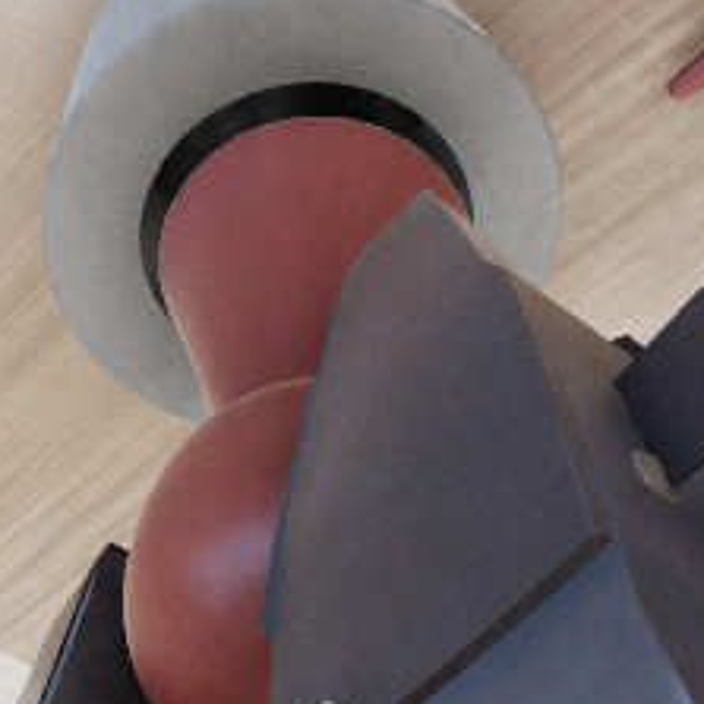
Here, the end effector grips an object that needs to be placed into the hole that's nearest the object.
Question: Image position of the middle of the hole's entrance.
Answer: (309, 241)
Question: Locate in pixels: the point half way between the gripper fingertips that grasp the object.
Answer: (318, 475)
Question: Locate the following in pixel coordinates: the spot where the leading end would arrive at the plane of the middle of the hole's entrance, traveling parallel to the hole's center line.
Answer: (312, 242)
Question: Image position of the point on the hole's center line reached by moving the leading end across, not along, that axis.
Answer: (313, 257)
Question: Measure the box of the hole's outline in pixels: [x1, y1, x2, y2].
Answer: [140, 82, 473, 374]
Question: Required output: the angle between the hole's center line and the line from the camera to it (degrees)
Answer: 30°
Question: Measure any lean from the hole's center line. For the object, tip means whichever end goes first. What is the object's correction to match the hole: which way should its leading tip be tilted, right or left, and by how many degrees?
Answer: Left, 4 degrees
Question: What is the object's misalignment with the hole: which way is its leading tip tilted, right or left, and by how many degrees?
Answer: Right, 4 degrees
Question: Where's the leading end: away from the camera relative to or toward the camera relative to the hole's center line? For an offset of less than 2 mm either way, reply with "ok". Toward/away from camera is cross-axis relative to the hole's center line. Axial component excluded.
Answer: ok
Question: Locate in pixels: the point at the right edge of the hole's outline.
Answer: (473, 205)
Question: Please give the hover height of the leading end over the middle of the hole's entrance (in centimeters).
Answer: 0.41 cm
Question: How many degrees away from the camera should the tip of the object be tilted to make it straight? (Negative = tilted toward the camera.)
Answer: -4°
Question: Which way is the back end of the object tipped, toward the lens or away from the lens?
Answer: Toward the lens
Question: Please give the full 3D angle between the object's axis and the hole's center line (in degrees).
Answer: 5°
